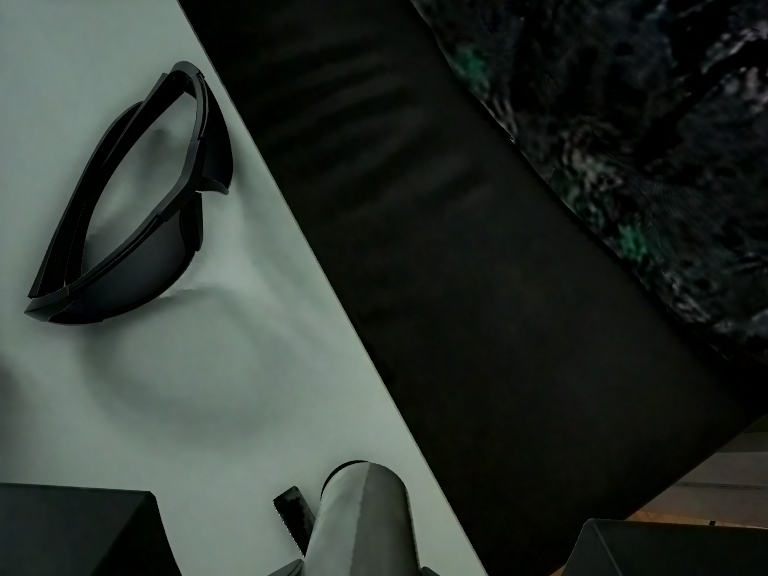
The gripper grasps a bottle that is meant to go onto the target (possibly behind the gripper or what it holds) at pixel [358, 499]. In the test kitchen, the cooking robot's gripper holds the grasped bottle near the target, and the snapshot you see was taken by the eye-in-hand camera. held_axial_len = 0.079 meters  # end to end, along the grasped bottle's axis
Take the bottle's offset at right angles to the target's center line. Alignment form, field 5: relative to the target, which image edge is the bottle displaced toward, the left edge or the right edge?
Left edge
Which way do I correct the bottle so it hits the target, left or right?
right
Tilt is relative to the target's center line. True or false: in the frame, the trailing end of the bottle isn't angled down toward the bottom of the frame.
False
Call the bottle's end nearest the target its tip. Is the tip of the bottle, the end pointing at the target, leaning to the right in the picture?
Yes
